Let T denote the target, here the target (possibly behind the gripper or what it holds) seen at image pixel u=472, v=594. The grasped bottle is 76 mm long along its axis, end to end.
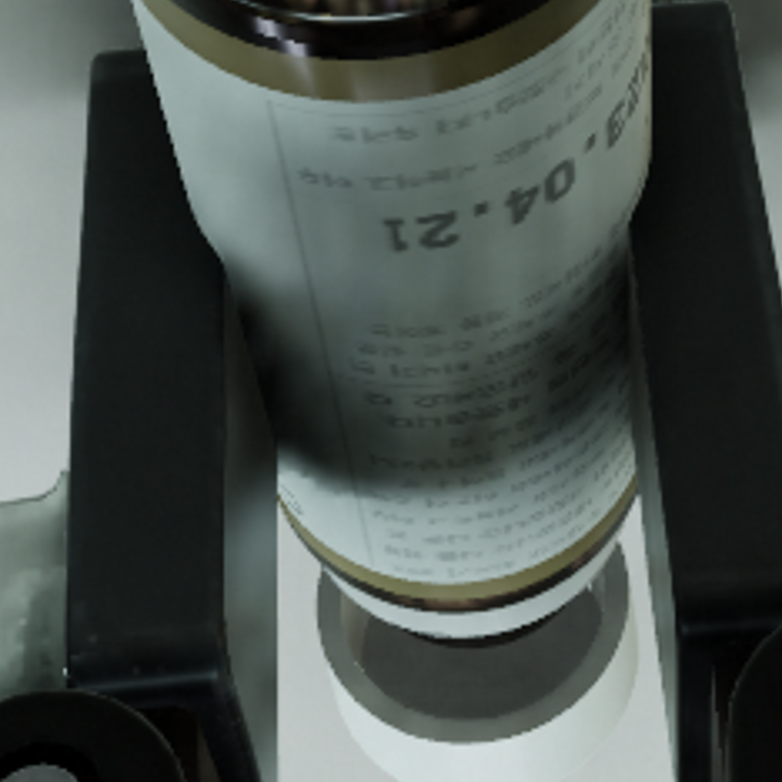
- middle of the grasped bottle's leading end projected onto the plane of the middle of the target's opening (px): (481, 571)
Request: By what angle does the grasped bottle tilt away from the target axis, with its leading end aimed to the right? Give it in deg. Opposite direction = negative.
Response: -2
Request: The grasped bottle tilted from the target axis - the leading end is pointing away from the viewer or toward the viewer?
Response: away
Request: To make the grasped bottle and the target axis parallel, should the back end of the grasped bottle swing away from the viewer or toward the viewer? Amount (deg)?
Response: 5° away
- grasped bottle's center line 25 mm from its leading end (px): (447, 355)
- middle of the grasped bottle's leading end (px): (473, 533)
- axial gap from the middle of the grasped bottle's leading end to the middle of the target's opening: 5.5 mm
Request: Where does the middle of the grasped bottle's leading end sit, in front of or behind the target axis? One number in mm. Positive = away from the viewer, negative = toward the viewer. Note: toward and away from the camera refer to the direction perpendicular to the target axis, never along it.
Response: 1.5
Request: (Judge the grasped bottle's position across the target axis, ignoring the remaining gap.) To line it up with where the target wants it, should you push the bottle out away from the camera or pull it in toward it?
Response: Pull in
